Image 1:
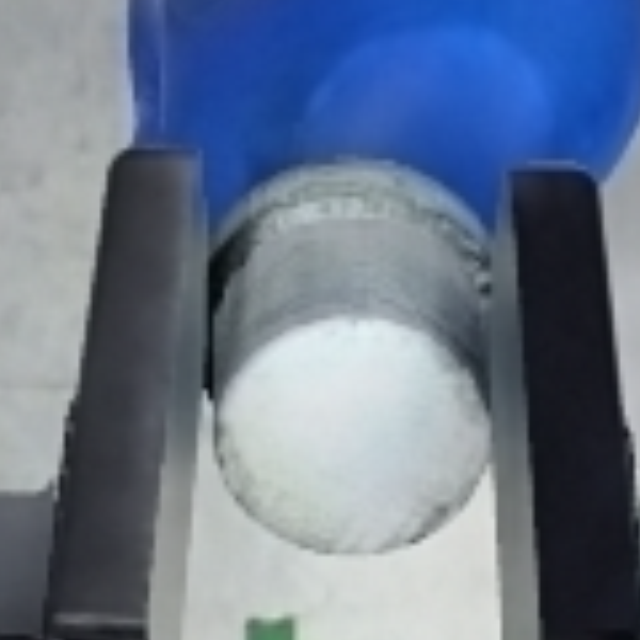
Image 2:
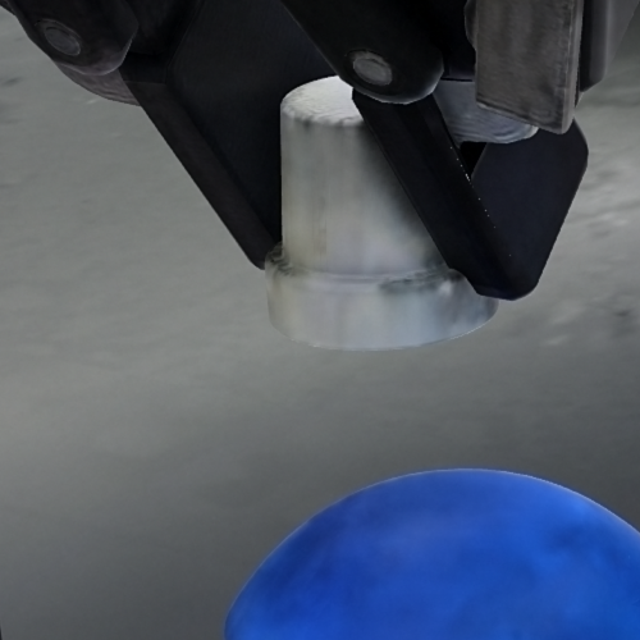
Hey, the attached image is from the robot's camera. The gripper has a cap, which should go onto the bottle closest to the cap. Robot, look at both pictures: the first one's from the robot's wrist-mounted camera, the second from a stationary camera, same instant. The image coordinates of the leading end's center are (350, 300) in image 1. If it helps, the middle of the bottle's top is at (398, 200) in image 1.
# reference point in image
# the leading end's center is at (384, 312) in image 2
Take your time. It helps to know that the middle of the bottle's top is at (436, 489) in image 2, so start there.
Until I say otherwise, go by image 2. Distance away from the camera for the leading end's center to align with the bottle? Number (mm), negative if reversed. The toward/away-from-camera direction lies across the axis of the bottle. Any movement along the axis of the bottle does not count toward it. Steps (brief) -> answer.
Image 2: leading end at (384, 312), bottle at (436, 489)
Image 1: leading end at (350, 300), bottle at (398, 200)
Let g be the gap along the axis, d the offset away from image 2's camera, and s the offset to the right in image 2
s ≈ -4.0 mm
In image 2 it looks 19.8 mm out along the axis: 0.9 g + 0.43 d = 19.8
In image 1 it looks 7.7 mm out along the axis: 0.42 g - 0.82 d - 0.39 s = 7.7
Solving: g = 20.5 mm, d = 3.0 mm
Final answer: -3.0

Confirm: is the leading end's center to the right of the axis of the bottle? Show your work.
Leading end at (384, 312), bottle at (436, 489)
Gap along the axis ≈ 20.5 mm
Pushed straight on, it lands at (399, 480)
Its miss has a component of 36.1 px to the left
Scale that way ≈ 8.95 px/mm
Offset = 36.1 / 8.95 = 4.0 mm
Final answer: no

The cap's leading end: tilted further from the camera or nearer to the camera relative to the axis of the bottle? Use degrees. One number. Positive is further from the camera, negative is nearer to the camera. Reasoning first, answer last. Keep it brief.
If it were straight, the cap would be seen about 67° from end-on
It's seen about 71° from end-on
Its rear end leans 71 - 67 = 4° further from the camera, so its leading end points nearer to the camera
Final answer: -4

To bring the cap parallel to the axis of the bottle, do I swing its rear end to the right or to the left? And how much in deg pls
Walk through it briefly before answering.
Leading end at (384, 312)
10 mm back along its center line: (378, 226)
If it were straight, that would be at (377, 228)
The difference has a component of 1.7 px to the right
At about 9.19 px/mm, that's 1.7 / 9.19 = 0.2 mm
Its rear end leans asin(0.2 / 10) = 1° that way, so its leading end points to the left
Final answer: left, 1°
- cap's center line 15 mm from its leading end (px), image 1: (351, 381)
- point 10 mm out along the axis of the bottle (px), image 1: (404, 247)
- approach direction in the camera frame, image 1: [-0.02, -0.25, 0.97]
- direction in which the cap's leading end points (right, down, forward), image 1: [0.00, -0.18, 0.98]
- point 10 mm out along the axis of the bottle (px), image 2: (429, 407)
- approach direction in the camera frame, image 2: [0.06, 0.90, 0.43]
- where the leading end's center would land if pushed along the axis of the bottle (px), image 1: (344, 198)
